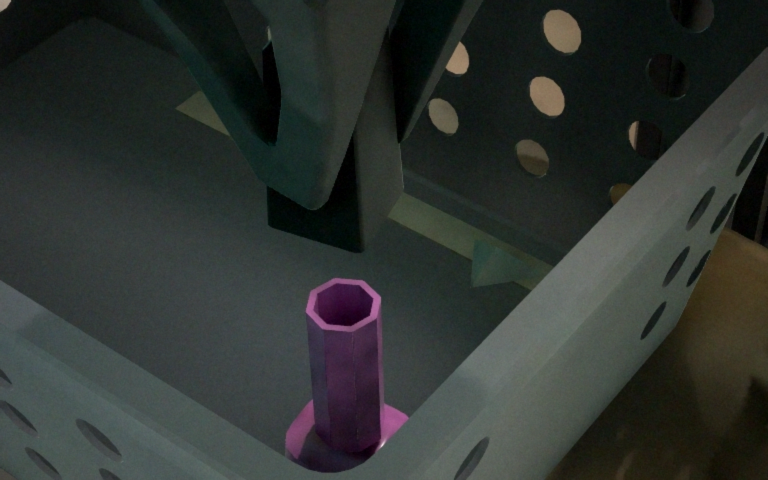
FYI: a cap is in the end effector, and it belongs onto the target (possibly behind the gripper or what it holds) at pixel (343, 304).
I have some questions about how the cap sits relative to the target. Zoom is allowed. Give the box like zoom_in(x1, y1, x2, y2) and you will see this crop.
zoom_in(180, 130, 450, 400)
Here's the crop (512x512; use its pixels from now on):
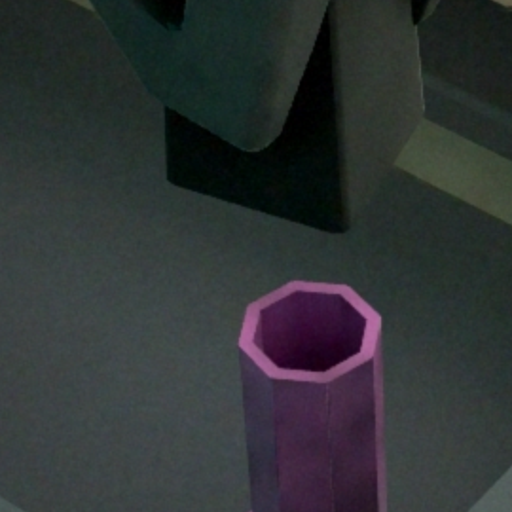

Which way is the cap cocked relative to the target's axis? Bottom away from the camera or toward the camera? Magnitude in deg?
Away, 0.9°

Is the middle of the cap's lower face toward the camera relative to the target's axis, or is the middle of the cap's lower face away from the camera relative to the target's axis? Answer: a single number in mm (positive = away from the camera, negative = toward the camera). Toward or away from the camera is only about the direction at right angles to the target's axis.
-1.6
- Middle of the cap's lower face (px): (296, 143)
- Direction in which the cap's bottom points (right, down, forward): [0.02, 0.71, 0.70]
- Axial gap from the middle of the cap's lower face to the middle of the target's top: 27.9 mm
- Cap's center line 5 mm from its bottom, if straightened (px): (294, 105)
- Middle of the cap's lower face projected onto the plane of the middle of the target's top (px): (307, 342)
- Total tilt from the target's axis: 0.9°
